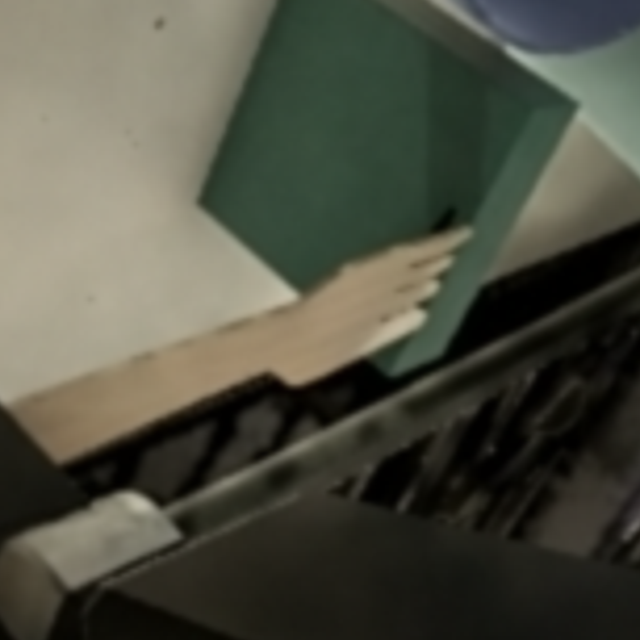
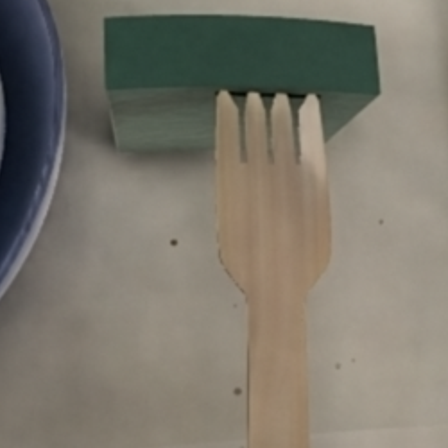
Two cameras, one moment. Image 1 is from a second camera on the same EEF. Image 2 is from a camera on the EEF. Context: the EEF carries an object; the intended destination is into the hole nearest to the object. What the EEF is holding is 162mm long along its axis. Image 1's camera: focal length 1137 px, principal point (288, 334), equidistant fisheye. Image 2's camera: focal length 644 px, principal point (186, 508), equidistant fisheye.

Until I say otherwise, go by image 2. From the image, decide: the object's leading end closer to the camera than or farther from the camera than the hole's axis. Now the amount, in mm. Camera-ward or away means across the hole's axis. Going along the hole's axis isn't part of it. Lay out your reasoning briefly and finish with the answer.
Image 2: leading end at (267, 93), hole at (268, 95)
Image 1: leading end at (443, 274), hole at (423, 259)
Let g be the gap along the axis, d the offset away from image 2's camera, and s the offset to the right in image 2
s ≈ -0.2 mm
In image 2 it looks -0.5 mm out along the axis: 0.95 g + 0.33 d = -0.5
In image 1 it looks 4.1 mm across the axis (down is positive): -0.64 d + 0.77 s = 4.1
Solving: g = 1.8 mm, d = -6.6 mm
Answer: closer, 6.6 mm
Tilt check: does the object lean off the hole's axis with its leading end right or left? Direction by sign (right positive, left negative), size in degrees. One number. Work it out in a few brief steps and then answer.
Leading end at (267, 93)
50 mm back along its center line: (275, 282)
If it were straight, that would be at (275, 282)
The difference has a component of 0.3 px right
At about 4.05 px/mm, that's 0.3 / 4.05 = 0.1 mm
Its tail end leans asin(0.1 / 50) = 0° that way
Answer: 0
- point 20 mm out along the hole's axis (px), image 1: (366, 276)
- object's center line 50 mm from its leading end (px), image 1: (297, 331)
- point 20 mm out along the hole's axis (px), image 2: (271, 165)
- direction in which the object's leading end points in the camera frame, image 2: [-0.03, -0.97, -0.25]
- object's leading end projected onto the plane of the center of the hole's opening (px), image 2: (267, 87)
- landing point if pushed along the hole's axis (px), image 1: (448, 272)
